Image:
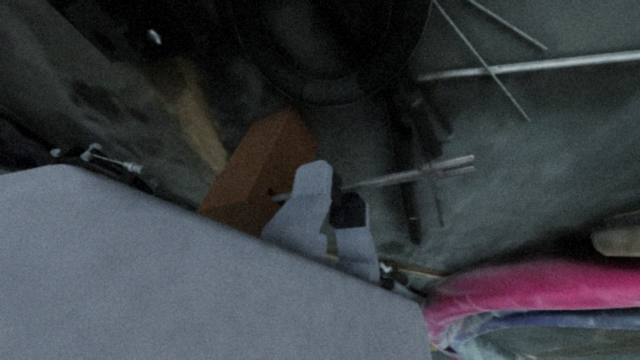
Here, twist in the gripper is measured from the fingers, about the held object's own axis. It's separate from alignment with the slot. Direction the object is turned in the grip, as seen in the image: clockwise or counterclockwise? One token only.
counterclockwise
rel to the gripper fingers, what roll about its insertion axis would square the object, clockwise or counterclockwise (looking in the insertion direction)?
clockwise
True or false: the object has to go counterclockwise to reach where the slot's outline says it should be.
False.
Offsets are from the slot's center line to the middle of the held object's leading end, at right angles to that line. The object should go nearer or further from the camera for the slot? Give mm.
Nearer, 1.7 mm.
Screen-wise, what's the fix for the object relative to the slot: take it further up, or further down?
Take it further up on the screen.
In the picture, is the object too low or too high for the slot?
It's too low in the picture.
